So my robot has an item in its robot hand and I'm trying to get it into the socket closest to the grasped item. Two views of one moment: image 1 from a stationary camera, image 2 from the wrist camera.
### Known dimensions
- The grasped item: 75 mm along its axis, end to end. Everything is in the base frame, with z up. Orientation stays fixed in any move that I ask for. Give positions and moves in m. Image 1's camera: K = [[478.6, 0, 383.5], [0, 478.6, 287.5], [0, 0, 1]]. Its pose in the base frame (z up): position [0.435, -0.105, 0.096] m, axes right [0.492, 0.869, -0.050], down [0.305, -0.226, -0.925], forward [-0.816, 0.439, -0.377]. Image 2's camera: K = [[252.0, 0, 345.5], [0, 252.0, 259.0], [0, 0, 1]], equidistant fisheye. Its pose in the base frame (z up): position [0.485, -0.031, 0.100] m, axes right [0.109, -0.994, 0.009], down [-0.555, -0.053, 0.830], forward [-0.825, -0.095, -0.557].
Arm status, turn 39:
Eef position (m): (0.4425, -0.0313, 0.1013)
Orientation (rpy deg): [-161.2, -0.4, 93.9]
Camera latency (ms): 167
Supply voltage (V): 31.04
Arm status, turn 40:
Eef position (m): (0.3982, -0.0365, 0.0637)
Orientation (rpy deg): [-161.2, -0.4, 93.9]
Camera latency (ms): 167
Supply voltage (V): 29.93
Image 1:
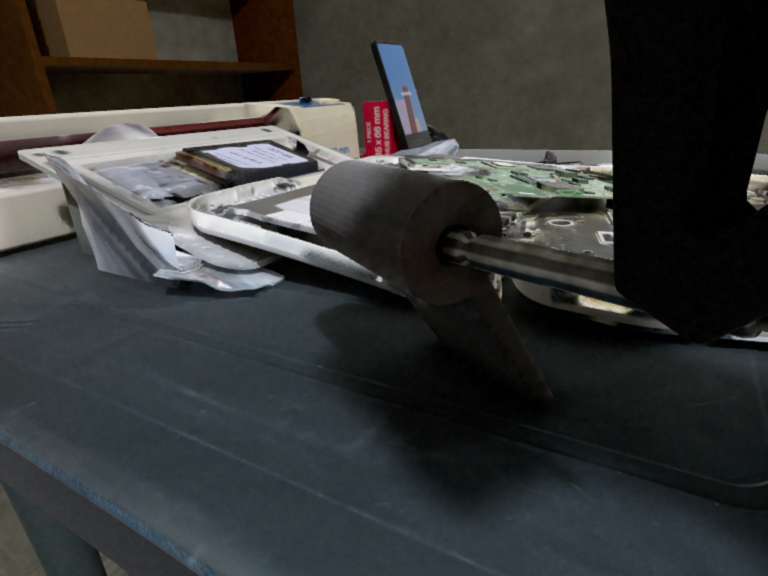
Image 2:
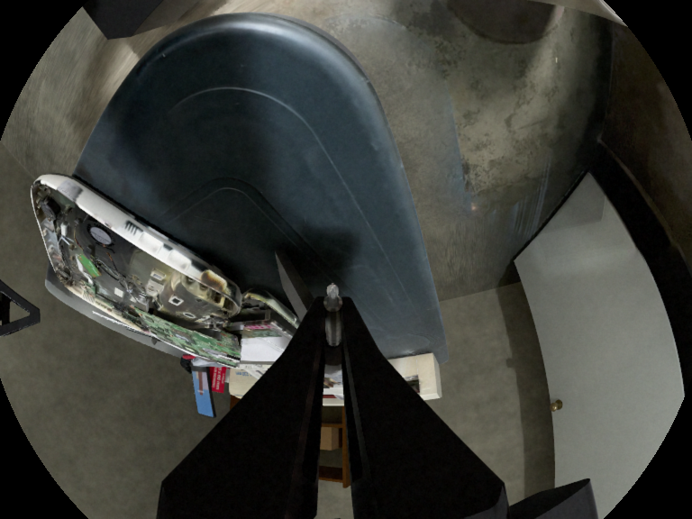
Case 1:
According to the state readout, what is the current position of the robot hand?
(0.3982, -0.0365, 0.0637)
